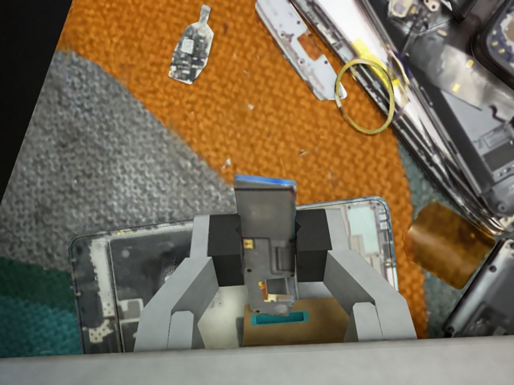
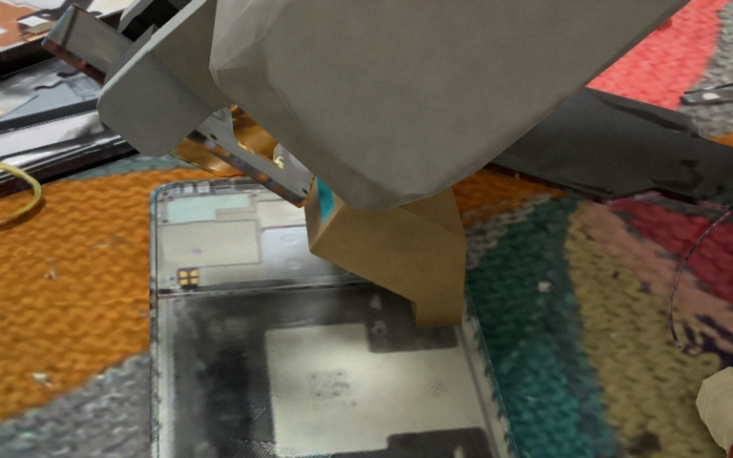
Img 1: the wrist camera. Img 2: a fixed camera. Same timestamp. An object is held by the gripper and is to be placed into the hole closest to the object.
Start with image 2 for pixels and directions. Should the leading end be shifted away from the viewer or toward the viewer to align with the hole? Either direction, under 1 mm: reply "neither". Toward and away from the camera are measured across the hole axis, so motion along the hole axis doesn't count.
Away
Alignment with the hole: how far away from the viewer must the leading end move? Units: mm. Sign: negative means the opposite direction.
2.6
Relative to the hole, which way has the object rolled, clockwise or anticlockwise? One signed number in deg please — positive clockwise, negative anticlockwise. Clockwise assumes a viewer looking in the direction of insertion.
5
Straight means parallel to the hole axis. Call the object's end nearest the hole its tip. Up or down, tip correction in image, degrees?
Up 7°
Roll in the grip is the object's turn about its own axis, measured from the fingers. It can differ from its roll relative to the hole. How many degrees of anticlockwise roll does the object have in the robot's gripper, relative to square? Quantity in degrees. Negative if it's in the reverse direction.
-7
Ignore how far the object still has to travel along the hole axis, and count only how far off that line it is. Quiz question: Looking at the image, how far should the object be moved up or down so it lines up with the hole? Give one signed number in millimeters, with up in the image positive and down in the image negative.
+1.4 mm
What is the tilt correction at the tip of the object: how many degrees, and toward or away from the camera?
3° away from the camera
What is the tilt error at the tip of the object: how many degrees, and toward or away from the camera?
3° toward the camera
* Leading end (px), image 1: [271, 312]
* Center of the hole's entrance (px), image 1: [279, 318]
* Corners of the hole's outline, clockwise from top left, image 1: [256, 315], [303, 311], [303, 320], [256, 324]
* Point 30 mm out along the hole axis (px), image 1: [270, 263]
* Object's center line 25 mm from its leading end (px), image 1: [269, 271]
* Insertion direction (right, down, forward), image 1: [0.14, 0.82, 0.56]
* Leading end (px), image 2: [312, 189]
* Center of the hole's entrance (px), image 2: [324, 188]
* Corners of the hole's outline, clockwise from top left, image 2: [326, 159], [333, 204], [322, 218], [316, 173]
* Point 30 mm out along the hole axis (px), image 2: [207, 131]
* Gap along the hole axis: 3.4 mm
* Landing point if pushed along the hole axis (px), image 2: [325, 196]
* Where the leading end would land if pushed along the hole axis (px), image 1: [272, 318]
